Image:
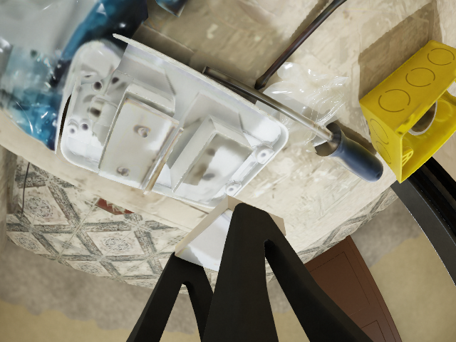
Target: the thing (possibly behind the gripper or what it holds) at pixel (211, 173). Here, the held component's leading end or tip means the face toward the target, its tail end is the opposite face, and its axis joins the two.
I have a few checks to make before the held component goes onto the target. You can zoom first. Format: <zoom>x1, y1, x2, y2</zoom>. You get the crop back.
<zoom>100, 100, 320, 320</zoom>
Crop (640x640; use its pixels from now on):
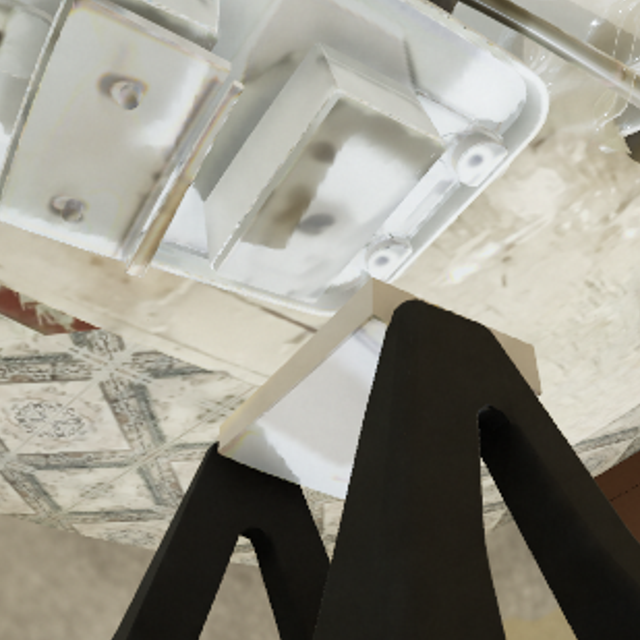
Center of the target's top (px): (326, 213)
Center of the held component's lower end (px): (363, 393)
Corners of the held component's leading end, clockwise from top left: (366, 274), (538, 344), (361, 466), (220, 426)
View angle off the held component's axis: 59°
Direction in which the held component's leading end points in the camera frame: [0.00, -0.67, 0.74]
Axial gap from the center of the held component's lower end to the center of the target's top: 35.4 mm
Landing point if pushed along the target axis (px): (325, 231)
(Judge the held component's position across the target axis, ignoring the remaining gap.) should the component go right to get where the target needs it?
yes
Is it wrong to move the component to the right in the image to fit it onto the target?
No
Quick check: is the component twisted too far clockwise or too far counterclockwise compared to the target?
counterclockwise
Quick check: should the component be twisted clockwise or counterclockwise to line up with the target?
clockwise
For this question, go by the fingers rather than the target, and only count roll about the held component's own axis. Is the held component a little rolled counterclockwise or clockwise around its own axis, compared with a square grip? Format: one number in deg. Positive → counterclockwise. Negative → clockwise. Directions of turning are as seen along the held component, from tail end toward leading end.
+6
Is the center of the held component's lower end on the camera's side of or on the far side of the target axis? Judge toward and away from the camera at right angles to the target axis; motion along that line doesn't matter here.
Far side
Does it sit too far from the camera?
Yes.
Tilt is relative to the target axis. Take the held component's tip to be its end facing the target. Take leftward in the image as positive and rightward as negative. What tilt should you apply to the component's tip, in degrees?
12°
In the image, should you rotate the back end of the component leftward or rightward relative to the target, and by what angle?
Rightward, 12°
